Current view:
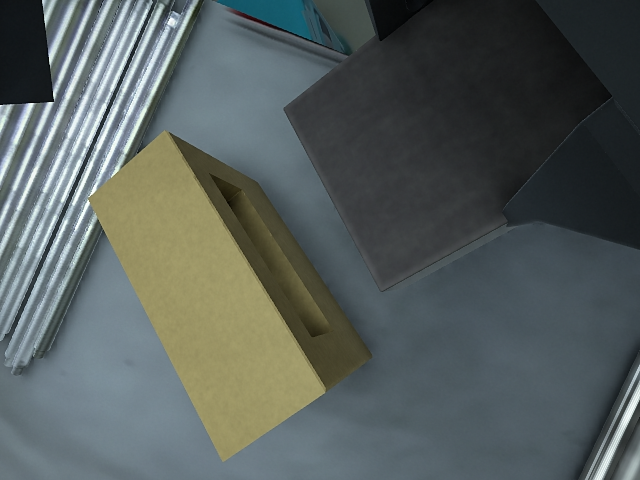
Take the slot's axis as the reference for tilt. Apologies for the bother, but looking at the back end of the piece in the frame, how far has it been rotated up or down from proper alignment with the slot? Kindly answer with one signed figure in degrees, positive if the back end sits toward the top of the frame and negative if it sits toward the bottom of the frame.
-4°

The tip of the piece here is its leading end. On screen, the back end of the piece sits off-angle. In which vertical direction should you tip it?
Up

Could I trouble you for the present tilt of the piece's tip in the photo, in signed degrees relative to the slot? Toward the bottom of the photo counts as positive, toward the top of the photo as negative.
-4°

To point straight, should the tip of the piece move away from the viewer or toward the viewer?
toward

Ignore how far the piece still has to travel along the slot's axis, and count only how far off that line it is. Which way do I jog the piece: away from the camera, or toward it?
away

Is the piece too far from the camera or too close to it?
Too close to the camera, by 8.9 mm.
